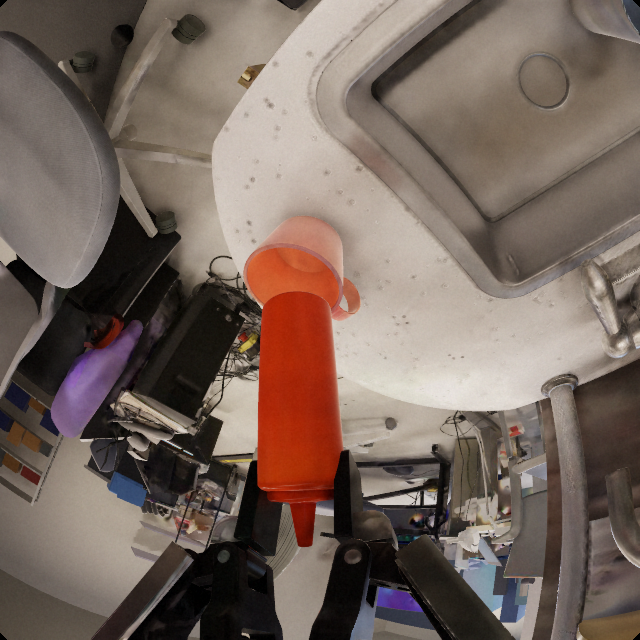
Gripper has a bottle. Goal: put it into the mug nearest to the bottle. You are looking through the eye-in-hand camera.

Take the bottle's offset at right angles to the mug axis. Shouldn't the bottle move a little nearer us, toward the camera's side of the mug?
No
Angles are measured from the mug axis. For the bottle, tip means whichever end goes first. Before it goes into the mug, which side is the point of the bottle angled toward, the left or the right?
It's angled toward the left.
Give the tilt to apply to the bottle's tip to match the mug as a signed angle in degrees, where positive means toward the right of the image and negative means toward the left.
+16.5°
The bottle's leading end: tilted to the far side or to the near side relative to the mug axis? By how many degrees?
Near side, 3.3 degrees
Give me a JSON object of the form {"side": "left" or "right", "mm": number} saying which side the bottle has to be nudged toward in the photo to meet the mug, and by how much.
{"side": "left", "mm": 6.4}
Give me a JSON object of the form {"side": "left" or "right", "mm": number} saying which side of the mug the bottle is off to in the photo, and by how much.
{"side": "right", "mm": 6.4}
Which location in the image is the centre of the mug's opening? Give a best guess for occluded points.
[291, 286]
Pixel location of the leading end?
[296, 308]
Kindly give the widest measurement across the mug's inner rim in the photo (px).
95 px
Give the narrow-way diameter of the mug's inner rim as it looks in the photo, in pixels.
66 px
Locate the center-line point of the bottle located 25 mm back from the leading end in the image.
[297, 354]
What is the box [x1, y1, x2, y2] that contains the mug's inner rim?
[246, 248, 338, 318]
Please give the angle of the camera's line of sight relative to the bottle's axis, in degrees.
55.5 degrees
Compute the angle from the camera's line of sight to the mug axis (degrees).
46.5 degrees
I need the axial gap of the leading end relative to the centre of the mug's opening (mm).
19.4 mm
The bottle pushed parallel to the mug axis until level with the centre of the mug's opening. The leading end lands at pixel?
[305, 282]
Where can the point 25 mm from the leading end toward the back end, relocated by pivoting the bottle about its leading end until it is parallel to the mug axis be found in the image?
[282, 349]
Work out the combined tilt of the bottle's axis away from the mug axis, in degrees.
16.8 degrees
